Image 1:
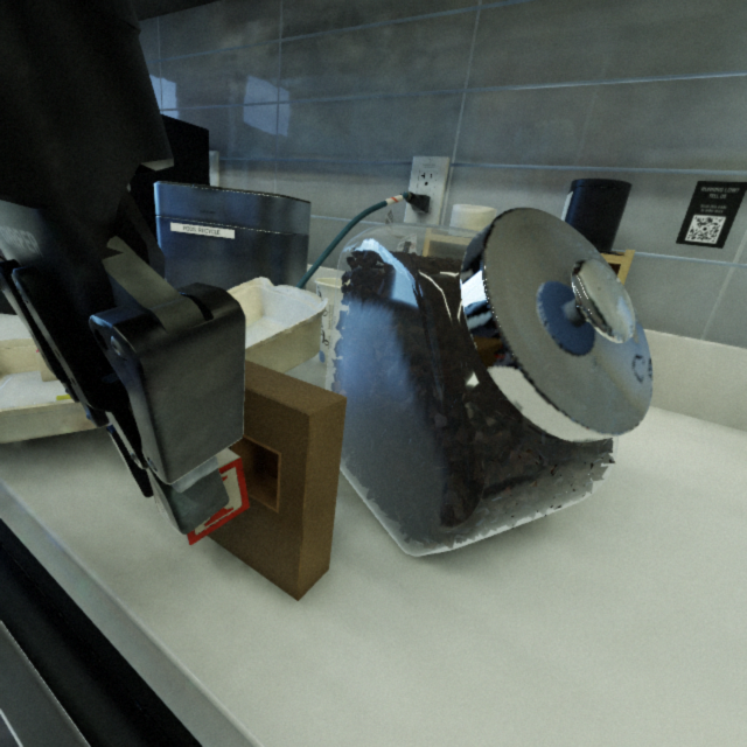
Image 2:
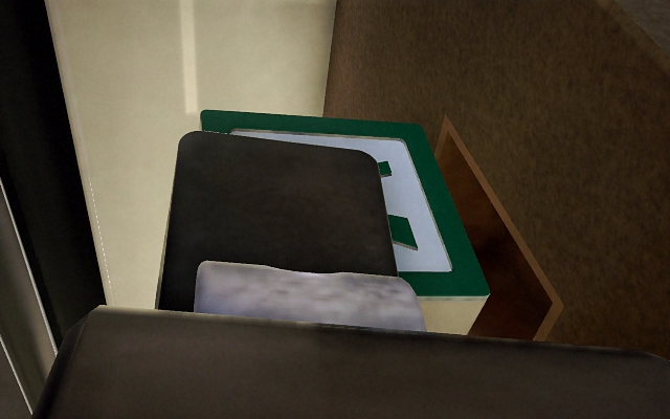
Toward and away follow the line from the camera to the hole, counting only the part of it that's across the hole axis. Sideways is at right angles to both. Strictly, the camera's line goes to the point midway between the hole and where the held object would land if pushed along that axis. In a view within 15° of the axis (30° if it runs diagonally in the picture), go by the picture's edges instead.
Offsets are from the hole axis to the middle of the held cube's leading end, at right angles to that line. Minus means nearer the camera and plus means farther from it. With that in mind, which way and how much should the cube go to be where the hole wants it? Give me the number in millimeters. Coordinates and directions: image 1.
-3.4 mm
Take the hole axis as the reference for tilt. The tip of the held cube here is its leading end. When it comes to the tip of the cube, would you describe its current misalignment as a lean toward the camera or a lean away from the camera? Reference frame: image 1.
Toward
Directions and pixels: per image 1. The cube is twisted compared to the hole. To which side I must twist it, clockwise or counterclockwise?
Clockwise
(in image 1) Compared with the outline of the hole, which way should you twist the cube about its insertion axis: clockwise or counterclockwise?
Twist it clockwise.
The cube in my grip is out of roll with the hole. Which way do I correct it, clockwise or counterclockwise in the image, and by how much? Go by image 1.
Clockwise, by 2°.
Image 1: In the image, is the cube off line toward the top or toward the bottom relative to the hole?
Toward the top
